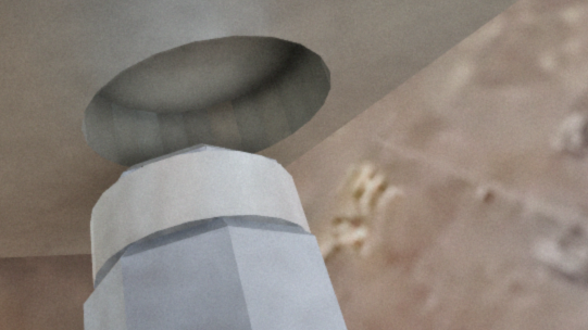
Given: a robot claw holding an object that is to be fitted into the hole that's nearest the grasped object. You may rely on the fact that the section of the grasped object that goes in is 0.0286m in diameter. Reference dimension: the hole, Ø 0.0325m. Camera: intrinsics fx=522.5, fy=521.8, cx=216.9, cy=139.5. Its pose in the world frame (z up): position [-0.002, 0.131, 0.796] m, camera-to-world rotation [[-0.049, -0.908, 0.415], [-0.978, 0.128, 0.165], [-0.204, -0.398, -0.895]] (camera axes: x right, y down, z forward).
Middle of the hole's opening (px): (209, 116)
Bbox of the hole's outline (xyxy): [81, 35, 330, 171]
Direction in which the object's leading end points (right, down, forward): [-0.19, -0.78, 0.60]
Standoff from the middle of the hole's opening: 6.3 mm
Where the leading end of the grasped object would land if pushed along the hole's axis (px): (184, 156)

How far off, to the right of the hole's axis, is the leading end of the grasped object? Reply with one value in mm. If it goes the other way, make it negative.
-4.7

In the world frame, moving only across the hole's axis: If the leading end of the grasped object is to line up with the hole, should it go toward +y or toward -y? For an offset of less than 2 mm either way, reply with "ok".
-y

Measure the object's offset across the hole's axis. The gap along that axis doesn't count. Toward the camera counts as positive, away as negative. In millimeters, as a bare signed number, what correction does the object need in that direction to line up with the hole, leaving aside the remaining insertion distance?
10.5

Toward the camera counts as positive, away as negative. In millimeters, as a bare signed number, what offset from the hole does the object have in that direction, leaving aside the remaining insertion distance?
-10.5

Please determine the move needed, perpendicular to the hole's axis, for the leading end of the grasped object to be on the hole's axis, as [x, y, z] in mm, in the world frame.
[1.0, -6.1, 9.7]

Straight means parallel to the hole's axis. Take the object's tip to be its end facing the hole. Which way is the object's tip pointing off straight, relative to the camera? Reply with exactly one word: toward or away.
away

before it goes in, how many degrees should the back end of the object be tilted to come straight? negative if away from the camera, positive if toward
-11.0°

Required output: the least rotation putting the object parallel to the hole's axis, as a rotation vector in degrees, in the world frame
[2, -11, -1]

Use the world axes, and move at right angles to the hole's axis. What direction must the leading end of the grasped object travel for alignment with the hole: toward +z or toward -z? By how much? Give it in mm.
9.7 mm +z
